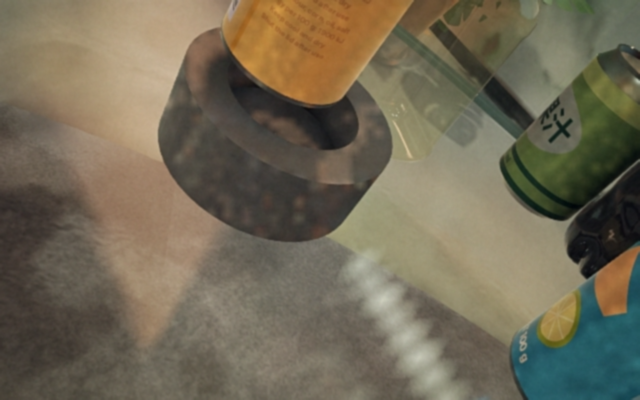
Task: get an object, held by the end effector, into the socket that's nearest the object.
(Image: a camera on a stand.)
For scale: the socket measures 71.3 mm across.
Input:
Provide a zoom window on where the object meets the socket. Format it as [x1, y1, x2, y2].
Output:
[80, 0, 360, 280]
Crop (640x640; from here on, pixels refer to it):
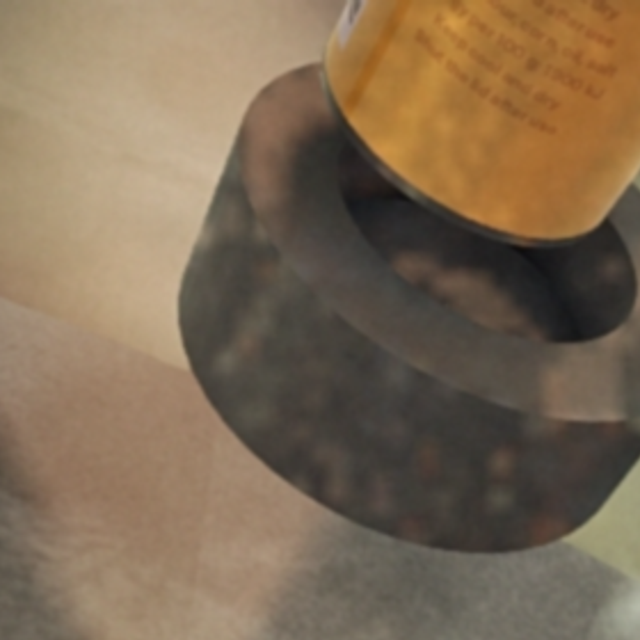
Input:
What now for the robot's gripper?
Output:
Tilt the object's upper end 3° left, pivoting on its bottom. Move the object 0.0138 m right and 0.0059 m towards the camera. Then slide it straight in.
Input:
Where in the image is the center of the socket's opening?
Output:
(493, 222)
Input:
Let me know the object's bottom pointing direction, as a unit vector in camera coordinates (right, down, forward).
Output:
[-0.50, 0.60, 0.63]
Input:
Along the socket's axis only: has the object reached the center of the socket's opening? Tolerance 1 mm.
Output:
no
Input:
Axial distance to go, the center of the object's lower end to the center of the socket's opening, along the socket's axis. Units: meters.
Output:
0.0129 m
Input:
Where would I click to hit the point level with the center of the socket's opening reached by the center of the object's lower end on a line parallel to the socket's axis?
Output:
(444, 178)
